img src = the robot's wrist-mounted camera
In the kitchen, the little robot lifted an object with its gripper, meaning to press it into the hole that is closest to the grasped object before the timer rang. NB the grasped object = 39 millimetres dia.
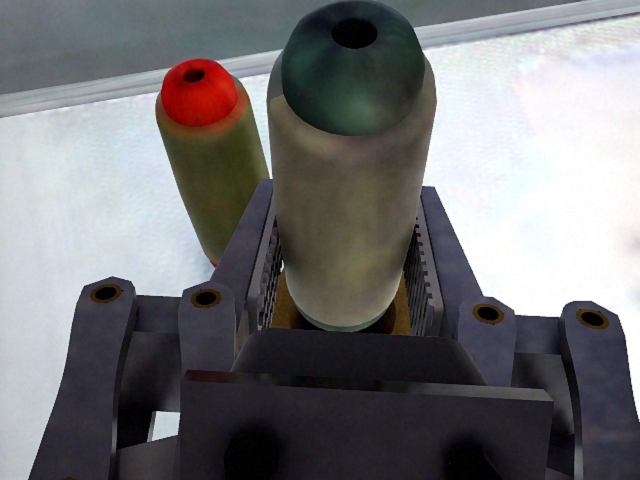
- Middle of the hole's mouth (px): (341, 310)
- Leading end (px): (342, 282)
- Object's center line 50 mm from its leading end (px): (345, 214)
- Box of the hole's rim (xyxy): [288, 263, 395, 363]
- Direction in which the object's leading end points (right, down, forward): [0.02, 0.44, 0.90]
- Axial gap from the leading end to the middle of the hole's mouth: 0.0159 m
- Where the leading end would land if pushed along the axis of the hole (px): (341, 300)
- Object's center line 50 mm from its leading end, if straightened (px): (343, 201)
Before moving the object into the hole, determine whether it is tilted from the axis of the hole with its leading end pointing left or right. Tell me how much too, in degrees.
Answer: Left, 0.6 degrees
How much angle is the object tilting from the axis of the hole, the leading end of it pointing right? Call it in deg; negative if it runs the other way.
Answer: -0.6
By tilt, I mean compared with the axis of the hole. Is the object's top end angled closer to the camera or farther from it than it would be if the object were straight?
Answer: It's angled closer to the camera.
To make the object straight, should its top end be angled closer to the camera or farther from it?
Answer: It should be angled farther from the camera.
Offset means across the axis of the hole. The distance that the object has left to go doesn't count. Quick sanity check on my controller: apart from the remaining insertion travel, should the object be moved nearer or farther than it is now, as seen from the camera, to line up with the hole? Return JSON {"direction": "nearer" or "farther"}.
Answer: {"direction": "nearer"}
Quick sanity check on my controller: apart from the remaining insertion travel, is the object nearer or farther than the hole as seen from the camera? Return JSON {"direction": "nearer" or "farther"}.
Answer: {"direction": "farther"}
